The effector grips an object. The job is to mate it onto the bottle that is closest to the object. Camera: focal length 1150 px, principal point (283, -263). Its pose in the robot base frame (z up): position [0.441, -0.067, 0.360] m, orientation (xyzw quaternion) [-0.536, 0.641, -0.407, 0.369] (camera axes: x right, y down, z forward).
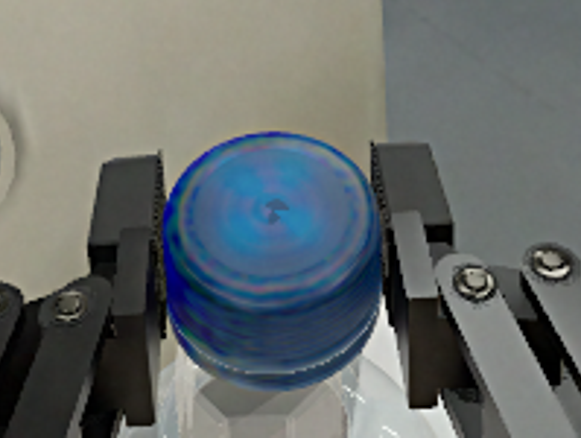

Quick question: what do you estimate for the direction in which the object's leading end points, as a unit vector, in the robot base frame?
[0.06, 0.01, -1.00]
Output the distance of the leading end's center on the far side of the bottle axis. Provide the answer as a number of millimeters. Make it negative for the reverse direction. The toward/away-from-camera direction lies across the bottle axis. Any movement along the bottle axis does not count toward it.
0.2
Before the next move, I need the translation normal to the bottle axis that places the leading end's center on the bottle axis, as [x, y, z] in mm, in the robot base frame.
[0.1, 2.8, 0.0]
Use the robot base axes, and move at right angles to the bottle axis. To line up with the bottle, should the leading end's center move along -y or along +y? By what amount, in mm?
2.8 mm +y
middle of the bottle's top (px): (258, 347)
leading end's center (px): (273, 292)
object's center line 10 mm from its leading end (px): (272, 244)
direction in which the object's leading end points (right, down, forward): [0.02, 0.89, 0.45]
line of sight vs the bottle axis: 38.8 deg
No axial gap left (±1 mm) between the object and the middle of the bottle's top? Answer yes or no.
no
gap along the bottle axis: 11.0 mm
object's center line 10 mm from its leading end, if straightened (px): (271, 241)
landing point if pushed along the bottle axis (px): (276, 345)
